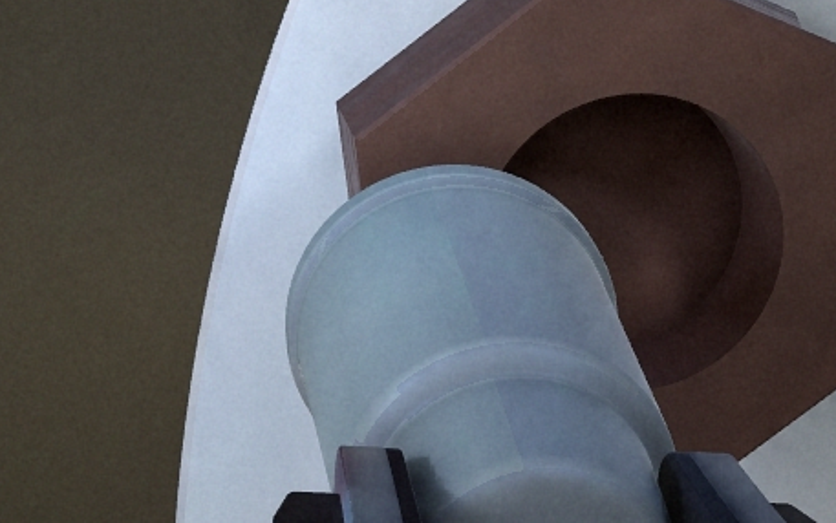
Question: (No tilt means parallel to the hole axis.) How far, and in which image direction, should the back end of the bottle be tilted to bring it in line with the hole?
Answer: 2° to the right
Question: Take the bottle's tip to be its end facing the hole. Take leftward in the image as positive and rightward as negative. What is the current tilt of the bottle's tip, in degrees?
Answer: -2°
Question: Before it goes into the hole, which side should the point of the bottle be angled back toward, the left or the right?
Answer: It should be angled back toward the left.
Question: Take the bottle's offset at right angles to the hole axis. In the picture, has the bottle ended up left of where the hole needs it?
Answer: Yes
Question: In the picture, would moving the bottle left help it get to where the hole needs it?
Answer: No
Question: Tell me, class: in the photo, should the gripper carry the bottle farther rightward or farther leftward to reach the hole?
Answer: It should carry it farther rightward.
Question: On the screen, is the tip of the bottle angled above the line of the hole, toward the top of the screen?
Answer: Yes
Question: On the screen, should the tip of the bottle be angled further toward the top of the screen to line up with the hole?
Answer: No
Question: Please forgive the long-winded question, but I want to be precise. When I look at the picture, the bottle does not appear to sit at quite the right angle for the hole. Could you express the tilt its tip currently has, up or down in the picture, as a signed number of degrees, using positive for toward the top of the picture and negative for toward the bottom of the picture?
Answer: +4°
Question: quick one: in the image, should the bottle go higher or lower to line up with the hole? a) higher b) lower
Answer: a
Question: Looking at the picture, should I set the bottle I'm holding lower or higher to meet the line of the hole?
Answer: higher
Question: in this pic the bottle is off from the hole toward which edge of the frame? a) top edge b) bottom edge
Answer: b
